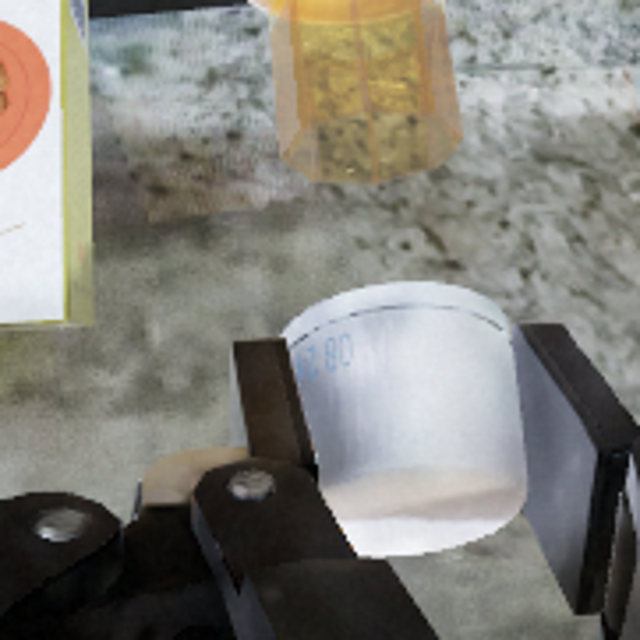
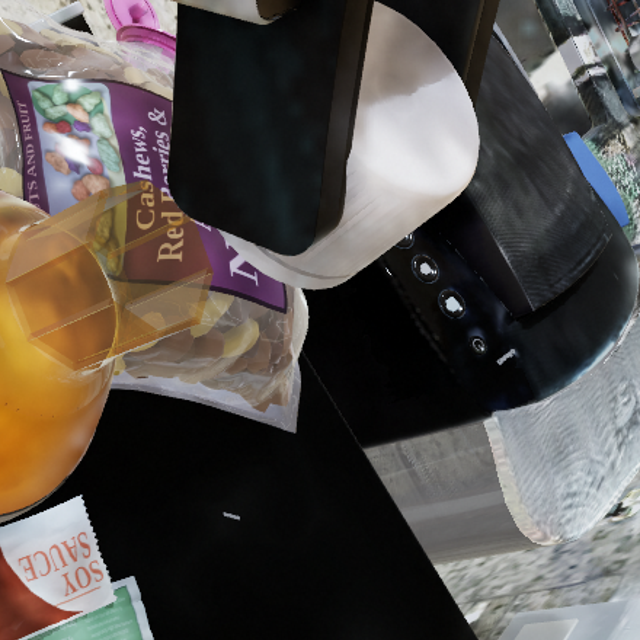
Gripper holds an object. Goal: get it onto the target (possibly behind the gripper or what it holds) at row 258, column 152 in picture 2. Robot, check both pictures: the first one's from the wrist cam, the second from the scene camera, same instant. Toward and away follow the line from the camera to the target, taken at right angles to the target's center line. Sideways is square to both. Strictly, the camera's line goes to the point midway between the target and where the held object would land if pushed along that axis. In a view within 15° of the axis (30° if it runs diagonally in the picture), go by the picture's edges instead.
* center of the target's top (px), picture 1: (371, 149)
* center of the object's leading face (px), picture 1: (393, 344)
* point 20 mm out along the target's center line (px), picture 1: (388, 284)
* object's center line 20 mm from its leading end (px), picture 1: (408, 484)
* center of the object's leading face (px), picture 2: (283, 190)
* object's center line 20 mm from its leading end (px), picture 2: (375, 109)
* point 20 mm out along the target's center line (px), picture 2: (243, 215)
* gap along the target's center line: 28.8 mm
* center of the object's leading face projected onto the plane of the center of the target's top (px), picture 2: (148, 254)
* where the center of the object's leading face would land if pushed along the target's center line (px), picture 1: (369, 147)
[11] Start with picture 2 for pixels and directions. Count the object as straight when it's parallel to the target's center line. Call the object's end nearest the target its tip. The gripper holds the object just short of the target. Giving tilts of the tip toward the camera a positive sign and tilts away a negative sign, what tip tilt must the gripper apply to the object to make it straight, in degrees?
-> +3°
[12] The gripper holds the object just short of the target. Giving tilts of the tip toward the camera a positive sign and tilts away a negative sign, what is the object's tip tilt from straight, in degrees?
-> -3°
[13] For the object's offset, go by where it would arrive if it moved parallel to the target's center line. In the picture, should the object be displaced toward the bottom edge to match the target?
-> Yes
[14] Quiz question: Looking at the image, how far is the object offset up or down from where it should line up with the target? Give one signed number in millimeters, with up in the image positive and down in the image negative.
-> +0.8 mm
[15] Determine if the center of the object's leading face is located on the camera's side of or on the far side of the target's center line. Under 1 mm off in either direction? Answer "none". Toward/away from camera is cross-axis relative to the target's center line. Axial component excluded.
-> none
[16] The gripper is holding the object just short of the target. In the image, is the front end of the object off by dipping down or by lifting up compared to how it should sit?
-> down
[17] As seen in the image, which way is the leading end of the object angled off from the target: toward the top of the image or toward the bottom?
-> bottom
